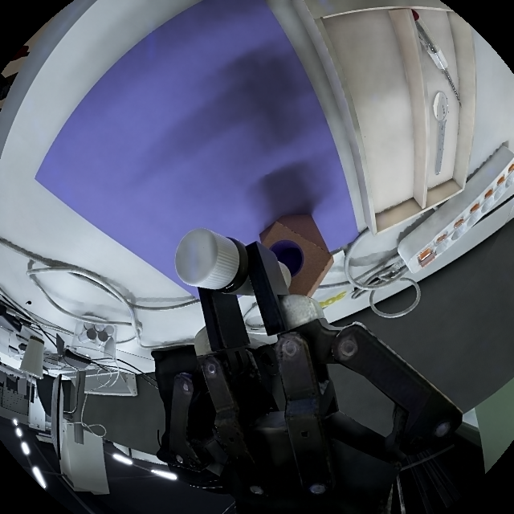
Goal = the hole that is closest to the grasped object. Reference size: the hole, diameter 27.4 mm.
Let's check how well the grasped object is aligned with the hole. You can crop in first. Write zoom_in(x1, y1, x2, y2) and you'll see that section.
zoom_in(190, 250, 340, 400)
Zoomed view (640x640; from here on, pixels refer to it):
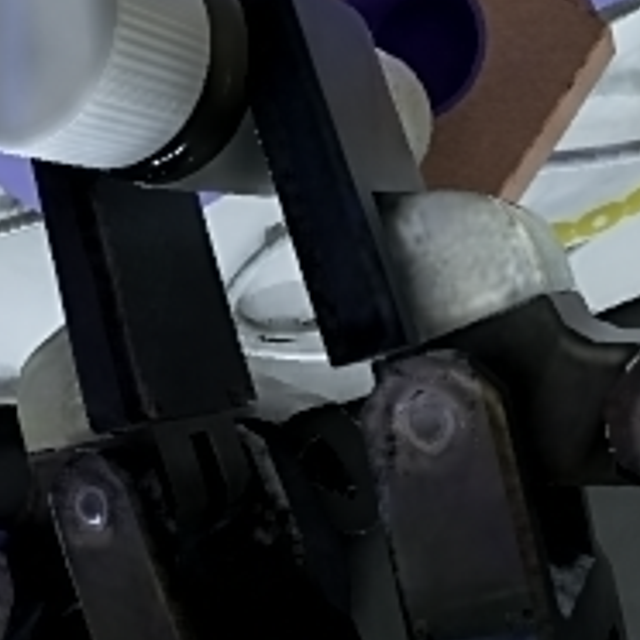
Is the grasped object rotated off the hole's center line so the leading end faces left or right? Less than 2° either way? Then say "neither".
Right
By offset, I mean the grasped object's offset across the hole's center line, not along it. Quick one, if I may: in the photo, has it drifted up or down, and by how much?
Down, 16.4 mm
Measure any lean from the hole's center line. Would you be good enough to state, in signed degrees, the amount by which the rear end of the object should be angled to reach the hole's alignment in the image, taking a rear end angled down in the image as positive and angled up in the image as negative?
+4.6°
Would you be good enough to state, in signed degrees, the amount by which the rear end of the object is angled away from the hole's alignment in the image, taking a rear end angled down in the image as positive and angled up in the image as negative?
-4.6°
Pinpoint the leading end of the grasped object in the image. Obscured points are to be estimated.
x=362, y=127
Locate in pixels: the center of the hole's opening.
x=403, y=40
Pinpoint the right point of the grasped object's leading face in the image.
x=435, y=125
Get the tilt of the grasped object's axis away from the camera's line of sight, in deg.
22.1
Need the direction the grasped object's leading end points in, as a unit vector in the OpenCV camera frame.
[0.44, 0.20, 0.88]
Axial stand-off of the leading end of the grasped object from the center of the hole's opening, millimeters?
24.3 mm
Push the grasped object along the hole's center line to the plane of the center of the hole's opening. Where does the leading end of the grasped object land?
x=401, y=131
